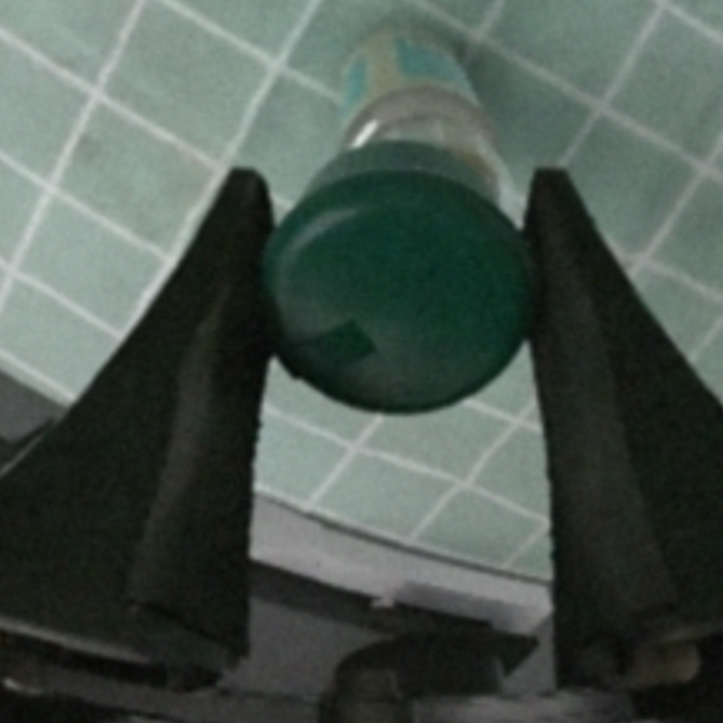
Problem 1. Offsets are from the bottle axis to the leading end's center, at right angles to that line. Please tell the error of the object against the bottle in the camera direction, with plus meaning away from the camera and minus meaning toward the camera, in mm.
-7 mm
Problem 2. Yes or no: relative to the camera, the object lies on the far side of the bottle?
No
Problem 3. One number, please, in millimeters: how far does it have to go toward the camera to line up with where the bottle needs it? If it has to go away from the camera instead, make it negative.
-7 mm
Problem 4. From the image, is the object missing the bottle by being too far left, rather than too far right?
Yes
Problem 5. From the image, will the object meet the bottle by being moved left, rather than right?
No
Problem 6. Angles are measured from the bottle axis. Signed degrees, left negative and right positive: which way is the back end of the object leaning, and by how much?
-5°
